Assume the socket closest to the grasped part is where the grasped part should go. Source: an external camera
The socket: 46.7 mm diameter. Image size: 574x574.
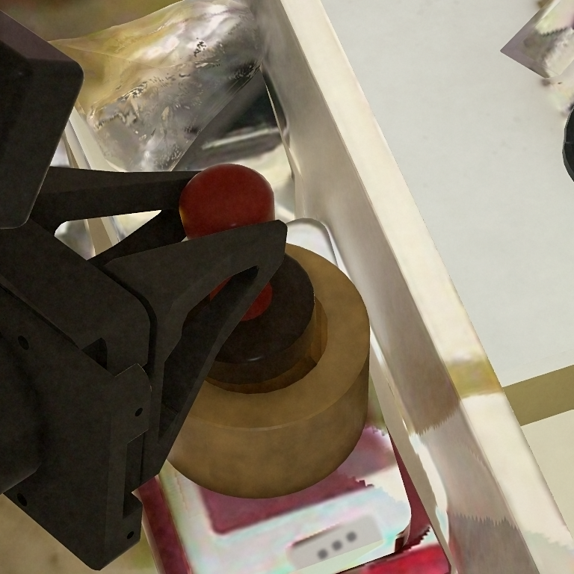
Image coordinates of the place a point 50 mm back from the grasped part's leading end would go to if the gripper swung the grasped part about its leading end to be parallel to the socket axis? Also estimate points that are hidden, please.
[239, 224]
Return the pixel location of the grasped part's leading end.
[245, 324]
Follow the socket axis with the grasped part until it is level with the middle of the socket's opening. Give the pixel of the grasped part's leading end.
[246, 334]
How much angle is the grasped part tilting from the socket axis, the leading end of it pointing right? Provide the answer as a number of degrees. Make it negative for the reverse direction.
+3.0
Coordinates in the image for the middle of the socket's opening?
[253, 330]
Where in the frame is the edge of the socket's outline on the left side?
[177, 334]
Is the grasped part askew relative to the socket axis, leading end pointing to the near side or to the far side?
Far side
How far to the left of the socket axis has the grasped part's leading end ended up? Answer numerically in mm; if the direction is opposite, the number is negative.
+2.3
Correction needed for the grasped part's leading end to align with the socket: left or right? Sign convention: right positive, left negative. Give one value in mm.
+2.3
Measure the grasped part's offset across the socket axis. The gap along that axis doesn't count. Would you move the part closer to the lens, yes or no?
No
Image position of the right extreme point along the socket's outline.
[328, 326]
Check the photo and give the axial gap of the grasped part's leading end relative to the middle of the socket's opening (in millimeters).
5.2 mm
